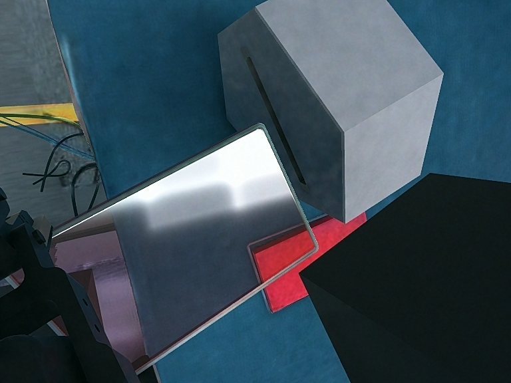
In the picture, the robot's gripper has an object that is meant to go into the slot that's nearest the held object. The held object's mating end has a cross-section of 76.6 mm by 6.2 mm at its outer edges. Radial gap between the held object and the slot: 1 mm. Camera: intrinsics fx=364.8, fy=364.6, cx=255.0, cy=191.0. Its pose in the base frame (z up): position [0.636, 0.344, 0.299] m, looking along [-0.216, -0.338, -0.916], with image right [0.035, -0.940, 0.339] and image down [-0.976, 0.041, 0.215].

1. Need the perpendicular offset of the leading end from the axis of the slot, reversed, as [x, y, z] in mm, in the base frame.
[21.5, 11.8, -29.9]
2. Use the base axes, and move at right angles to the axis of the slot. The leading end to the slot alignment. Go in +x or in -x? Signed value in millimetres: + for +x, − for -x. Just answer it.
21.5
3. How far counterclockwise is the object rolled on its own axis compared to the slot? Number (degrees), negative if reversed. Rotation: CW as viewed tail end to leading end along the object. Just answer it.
-0.2
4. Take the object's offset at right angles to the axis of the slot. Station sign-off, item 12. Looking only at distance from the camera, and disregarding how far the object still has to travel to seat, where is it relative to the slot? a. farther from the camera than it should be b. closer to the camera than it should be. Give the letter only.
b
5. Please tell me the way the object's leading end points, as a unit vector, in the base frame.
[0.48, -0.88, 0.00]
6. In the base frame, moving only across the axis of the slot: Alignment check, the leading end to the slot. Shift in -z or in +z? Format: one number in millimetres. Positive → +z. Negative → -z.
-29.9
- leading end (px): (292,187)
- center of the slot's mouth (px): (277,125)
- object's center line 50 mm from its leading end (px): (205,240)
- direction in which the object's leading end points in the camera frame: [0.84, -0.50, 0.19]
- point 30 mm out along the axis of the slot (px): (231,150)
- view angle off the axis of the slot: 70.8°
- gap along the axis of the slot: 17.0 mm
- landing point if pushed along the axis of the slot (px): (319,171)
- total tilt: 0.1°
